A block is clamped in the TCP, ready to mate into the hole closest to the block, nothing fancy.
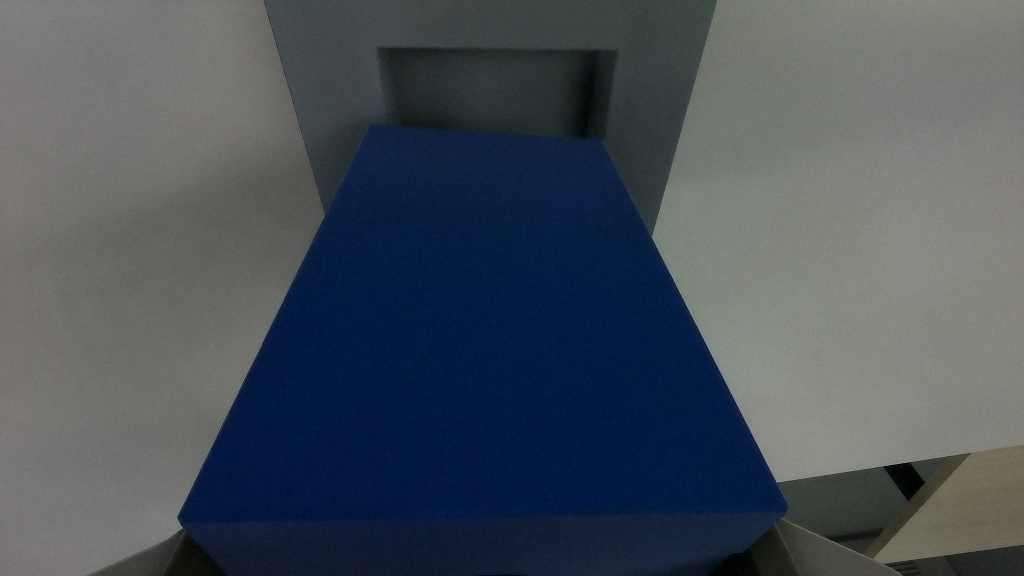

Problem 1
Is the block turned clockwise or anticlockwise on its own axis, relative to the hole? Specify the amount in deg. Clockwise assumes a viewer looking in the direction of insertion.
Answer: 3.9 degrees clockwise

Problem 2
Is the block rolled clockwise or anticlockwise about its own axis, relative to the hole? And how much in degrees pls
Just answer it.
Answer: 3.9 degrees clockwise

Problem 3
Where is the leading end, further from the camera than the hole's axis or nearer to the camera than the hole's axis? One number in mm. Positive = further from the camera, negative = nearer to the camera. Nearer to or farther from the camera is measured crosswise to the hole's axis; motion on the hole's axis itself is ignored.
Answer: 5.8

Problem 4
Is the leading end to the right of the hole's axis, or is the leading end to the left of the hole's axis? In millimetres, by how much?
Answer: 4.4 mm left

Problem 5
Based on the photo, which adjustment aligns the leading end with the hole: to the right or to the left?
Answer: Right

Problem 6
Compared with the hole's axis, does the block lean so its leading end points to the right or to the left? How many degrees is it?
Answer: 0.5 degrees right

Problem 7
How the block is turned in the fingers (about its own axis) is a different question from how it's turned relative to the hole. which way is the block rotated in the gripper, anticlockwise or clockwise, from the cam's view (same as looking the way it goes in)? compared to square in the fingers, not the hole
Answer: clockwise

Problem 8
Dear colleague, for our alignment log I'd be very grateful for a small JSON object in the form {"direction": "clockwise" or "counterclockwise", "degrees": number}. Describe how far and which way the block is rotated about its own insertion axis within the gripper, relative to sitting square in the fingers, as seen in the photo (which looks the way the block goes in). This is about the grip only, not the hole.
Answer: {"direction": "clockwise", "degrees": 1.7}

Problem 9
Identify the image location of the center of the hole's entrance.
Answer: [498, 162]

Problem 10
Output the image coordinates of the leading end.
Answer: [483, 230]

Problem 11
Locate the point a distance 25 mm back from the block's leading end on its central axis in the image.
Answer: [484, 308]

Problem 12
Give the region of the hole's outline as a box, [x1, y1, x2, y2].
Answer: [375, 47, 618, 249]

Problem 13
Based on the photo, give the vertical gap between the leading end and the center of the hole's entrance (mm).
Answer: 20.9

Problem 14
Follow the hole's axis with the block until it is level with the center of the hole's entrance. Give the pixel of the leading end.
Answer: [481, 184]

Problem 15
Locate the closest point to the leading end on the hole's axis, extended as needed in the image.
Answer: [502, 206]

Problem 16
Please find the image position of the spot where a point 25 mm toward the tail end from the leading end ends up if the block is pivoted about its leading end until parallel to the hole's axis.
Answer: [485, 308]

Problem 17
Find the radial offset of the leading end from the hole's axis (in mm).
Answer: 7.3
